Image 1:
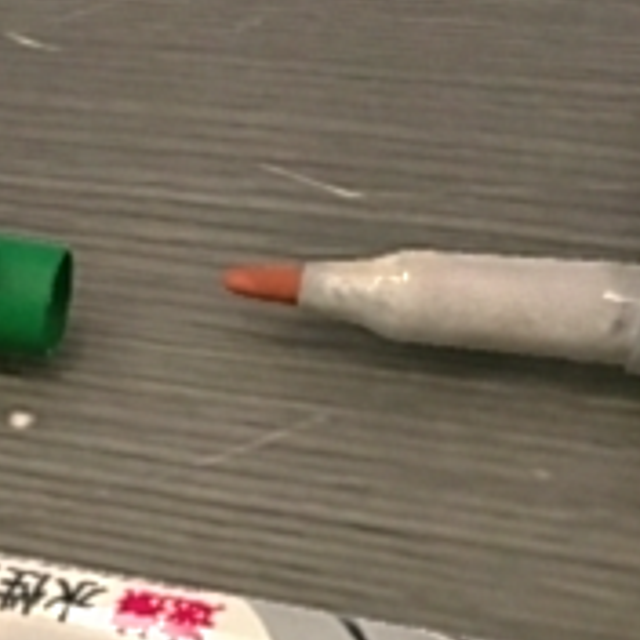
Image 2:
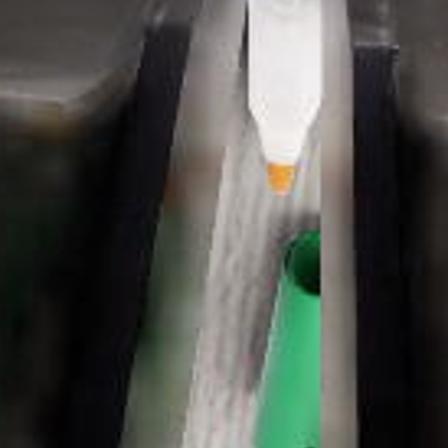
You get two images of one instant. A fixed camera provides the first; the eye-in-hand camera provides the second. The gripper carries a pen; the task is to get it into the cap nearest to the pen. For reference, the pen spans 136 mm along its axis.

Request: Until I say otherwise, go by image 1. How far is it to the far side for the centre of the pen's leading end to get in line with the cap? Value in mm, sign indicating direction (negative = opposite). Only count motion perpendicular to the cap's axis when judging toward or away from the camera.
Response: -6.0

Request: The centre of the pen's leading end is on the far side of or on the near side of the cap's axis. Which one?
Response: far side

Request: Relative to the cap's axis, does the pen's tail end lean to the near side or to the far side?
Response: far side

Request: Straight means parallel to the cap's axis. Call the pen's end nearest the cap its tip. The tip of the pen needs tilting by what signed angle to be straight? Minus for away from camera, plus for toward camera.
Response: -3°

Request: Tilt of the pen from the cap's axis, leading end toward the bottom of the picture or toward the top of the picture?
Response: down
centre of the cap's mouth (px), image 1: [59, 303]
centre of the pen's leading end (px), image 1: [223, 280]
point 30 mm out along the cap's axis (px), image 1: [384, 347]
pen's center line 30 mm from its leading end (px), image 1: [560, 308]
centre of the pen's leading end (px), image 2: [279, 190]
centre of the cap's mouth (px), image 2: [327, 263]
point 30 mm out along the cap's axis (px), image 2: [357, 104]
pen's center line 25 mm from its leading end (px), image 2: [287, 47]
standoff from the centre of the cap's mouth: 13.9 mm
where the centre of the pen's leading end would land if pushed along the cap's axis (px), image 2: [269, 260]
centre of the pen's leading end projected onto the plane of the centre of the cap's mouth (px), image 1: [80, 261]
